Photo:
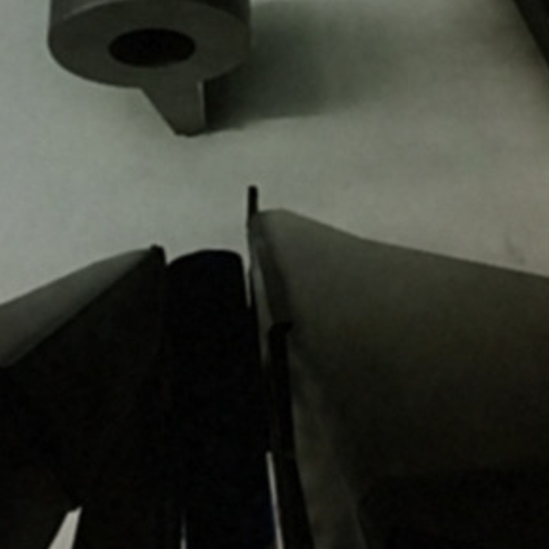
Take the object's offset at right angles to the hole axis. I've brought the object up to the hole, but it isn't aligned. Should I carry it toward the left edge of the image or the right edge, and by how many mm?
The left edge, 6 mm
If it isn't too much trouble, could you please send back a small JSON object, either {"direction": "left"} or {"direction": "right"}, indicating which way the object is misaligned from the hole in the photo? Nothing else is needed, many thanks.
{"direction": "right"}
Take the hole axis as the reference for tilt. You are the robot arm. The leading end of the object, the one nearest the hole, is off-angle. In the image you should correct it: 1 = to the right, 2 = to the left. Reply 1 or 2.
1
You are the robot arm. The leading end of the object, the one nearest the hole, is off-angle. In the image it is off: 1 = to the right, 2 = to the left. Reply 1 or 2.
2
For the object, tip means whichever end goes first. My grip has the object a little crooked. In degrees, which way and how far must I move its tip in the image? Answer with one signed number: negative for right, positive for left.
-2°
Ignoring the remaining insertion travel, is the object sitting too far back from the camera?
Yes.
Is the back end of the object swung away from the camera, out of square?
No
